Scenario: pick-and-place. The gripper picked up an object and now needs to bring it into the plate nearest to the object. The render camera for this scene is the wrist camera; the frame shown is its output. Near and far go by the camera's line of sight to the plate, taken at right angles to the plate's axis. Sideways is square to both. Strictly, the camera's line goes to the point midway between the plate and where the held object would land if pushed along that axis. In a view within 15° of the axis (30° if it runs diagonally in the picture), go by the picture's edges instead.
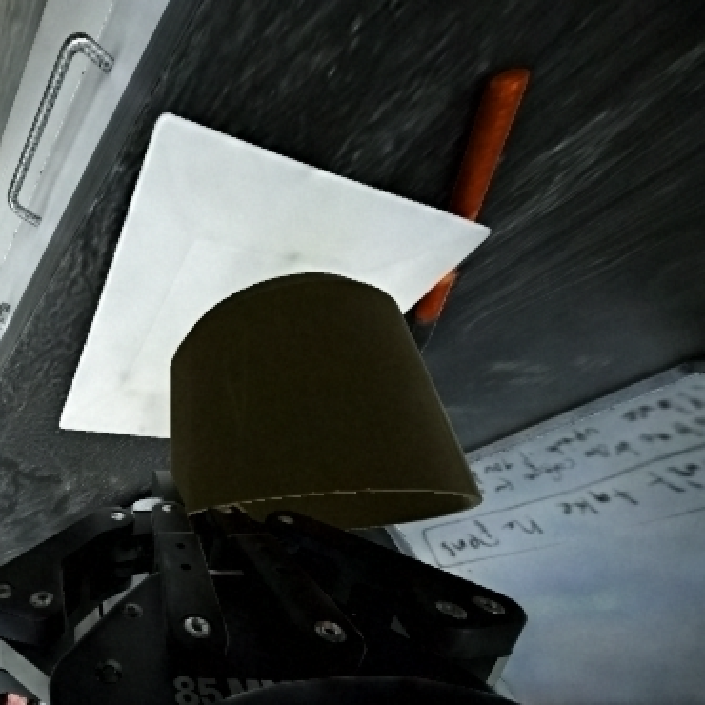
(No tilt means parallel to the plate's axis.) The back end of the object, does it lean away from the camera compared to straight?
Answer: Yes
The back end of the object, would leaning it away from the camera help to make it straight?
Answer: No
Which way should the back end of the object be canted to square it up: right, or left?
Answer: It should be canted right.
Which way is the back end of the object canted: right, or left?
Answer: It's canted left.
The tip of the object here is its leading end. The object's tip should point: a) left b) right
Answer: a
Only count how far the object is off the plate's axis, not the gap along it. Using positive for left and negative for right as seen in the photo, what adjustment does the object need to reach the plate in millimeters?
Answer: +16.5 mm
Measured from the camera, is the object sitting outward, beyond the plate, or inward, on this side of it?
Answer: Inward
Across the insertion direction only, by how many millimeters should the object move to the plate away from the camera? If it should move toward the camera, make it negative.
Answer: +25.8 mm
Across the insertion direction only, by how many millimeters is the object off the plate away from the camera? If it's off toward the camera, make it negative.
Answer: -25.8 mm
